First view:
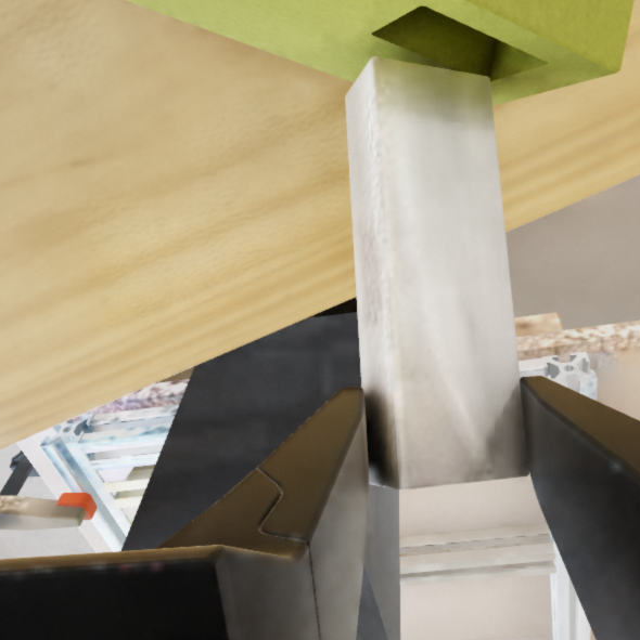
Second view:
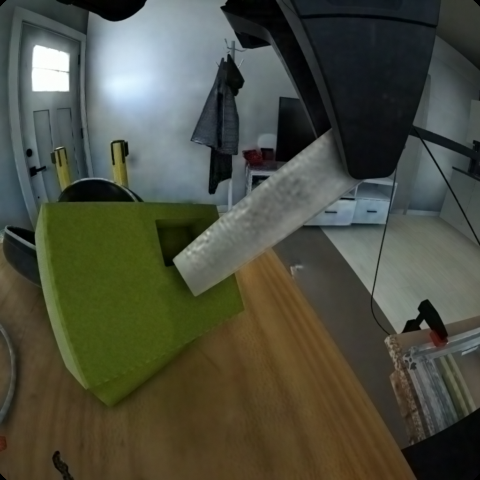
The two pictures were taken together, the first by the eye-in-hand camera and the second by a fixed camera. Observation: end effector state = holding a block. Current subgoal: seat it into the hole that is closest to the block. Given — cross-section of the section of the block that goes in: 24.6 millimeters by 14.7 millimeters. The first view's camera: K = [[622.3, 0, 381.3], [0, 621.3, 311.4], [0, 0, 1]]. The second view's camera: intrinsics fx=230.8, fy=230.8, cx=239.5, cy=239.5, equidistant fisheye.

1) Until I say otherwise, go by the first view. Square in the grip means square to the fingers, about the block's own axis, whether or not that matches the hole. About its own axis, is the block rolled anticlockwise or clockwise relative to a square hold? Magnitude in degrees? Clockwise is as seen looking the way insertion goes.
Clockwise, 22°
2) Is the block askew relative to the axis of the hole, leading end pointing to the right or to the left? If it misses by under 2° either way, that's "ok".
Left
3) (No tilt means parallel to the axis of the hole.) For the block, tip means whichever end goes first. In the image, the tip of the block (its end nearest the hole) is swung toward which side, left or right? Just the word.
left
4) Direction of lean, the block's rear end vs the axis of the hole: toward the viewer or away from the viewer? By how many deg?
Toward, 12°
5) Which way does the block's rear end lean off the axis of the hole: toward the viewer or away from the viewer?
Toward
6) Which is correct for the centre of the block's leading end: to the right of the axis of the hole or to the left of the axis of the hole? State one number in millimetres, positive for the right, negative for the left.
-6.5
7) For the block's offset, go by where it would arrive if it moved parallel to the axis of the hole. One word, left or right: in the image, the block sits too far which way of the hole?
left
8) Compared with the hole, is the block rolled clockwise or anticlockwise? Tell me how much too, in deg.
Anticlockwise, 7°
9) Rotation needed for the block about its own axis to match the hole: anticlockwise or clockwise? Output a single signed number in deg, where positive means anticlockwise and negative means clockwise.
-7
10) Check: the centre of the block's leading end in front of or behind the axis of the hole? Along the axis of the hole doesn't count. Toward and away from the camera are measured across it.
Behind
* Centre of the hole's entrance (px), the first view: (459, 48)
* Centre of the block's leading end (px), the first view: (416, 85)
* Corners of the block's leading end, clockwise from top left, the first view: (371, 54), (491, 75), (453, 111), (344, 95)
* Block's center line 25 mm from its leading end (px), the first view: (425, 208)
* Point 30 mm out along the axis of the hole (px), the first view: (427, 216)
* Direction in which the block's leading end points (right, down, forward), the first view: [-0.06, -0.98, 0.17]
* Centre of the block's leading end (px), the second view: (202, 269)
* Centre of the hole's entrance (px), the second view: (187, 239)
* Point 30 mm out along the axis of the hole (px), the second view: (250, 214)
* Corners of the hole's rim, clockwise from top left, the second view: (154, 219), (205, 218), (215, 256), (165, 267)
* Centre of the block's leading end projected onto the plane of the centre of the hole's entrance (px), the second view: (195, 271)
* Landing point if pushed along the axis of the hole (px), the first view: (420, 64)
